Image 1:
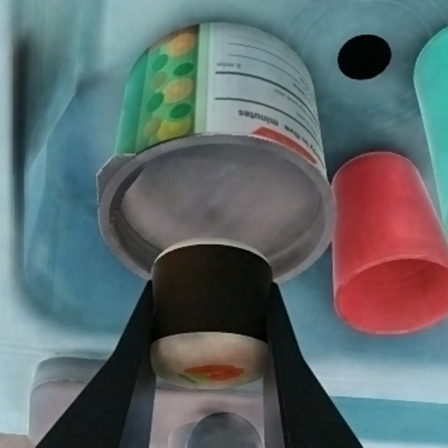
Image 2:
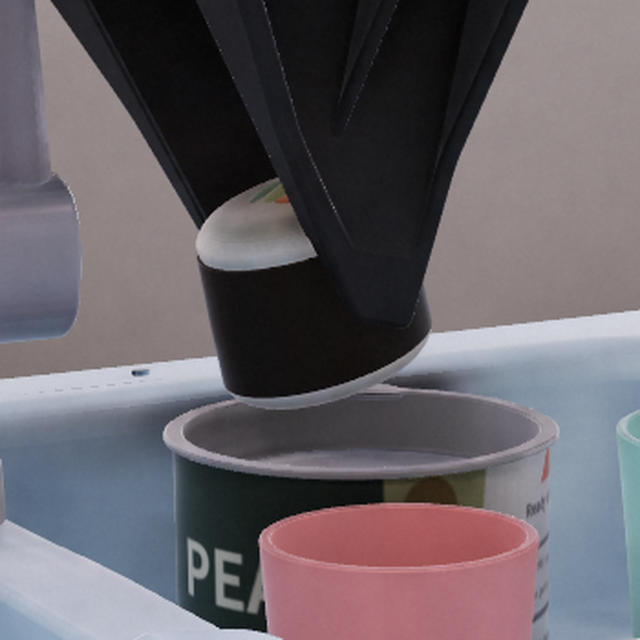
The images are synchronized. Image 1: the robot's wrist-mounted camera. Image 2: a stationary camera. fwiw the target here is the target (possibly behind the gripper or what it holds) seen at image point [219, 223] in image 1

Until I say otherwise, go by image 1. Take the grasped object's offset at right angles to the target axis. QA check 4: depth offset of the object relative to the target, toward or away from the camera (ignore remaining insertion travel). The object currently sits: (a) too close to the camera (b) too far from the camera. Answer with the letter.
b
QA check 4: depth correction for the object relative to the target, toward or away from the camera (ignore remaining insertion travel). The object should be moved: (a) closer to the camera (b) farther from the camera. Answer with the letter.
a
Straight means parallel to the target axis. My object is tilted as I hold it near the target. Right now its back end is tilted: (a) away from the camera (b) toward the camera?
a
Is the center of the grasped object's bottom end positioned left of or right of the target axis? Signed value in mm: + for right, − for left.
-1.7
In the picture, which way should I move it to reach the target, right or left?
right
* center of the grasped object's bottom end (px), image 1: x=213, y=258
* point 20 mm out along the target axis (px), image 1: x=219, y=280
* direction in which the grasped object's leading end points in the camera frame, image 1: [-0.03, -0.84, 0.54]
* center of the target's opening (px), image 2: x=361, y=428
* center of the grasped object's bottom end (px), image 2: x=333, y=378
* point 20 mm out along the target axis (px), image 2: x=360, y=311
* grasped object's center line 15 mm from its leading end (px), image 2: x=313, y=295
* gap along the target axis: 9.0 mm
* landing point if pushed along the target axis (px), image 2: x=334, y=430
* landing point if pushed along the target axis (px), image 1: x=213, y=234
